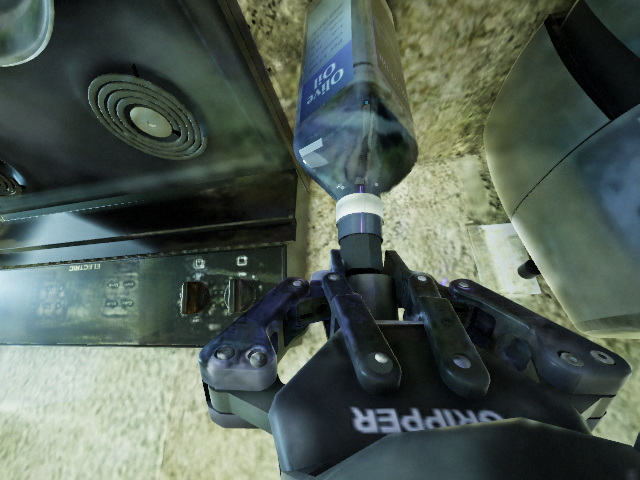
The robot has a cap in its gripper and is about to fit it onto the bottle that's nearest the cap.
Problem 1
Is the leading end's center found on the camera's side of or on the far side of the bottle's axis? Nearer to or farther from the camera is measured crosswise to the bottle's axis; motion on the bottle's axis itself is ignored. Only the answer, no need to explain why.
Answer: Far side
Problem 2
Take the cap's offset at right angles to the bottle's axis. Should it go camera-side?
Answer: Yes.
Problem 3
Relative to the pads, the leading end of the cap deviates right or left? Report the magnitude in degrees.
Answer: Right, 1°
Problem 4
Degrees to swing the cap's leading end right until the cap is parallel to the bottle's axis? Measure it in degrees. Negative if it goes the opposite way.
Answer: 0
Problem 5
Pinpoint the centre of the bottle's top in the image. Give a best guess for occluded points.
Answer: (362, 274)
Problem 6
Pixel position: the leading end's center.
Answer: (367, 281)
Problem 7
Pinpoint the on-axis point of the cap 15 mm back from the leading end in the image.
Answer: (369, 306)
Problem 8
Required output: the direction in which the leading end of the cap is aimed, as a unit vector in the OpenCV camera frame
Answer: [0.02, -0.91, 0.42]
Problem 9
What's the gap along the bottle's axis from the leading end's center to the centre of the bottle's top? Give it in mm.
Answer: 3.5 mm
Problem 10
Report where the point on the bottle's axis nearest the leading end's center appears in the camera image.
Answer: (362, 279)
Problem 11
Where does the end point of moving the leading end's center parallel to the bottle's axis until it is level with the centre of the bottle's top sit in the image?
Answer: (367, 275)
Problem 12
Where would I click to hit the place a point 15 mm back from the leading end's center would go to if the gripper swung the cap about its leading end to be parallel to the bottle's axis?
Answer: (369, 306)
